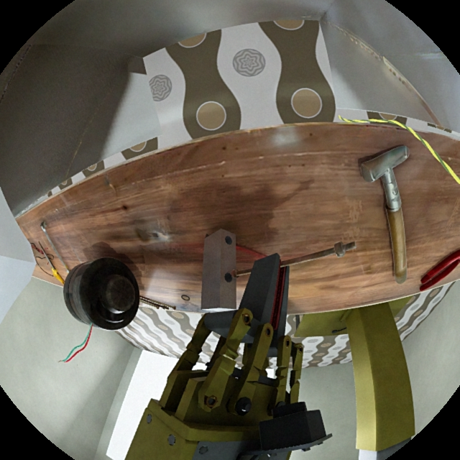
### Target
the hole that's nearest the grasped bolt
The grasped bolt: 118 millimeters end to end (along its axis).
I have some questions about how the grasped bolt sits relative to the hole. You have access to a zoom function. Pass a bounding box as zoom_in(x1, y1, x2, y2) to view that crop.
zoom_in(190, 240, 290, 340)
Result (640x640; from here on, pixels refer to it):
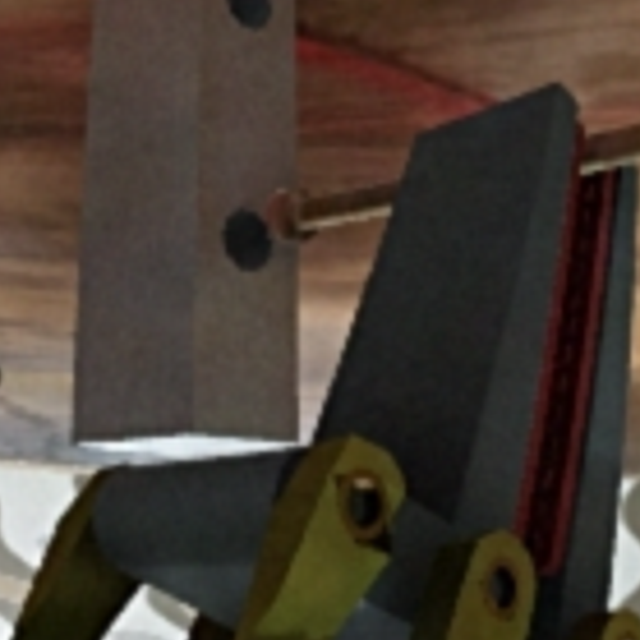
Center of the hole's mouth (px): (247, 240)
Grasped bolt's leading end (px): (281, 218)
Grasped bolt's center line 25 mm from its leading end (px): (400, 194)
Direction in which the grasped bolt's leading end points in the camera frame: [-0.66, 0.29, 0.70]
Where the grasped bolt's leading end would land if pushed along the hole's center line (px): (244, 229)
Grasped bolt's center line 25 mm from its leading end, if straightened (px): (399, 181)
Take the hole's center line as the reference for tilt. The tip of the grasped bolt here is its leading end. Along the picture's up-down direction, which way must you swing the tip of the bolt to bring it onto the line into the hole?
Downward
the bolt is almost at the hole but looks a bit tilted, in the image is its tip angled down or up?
its tip is angled up.
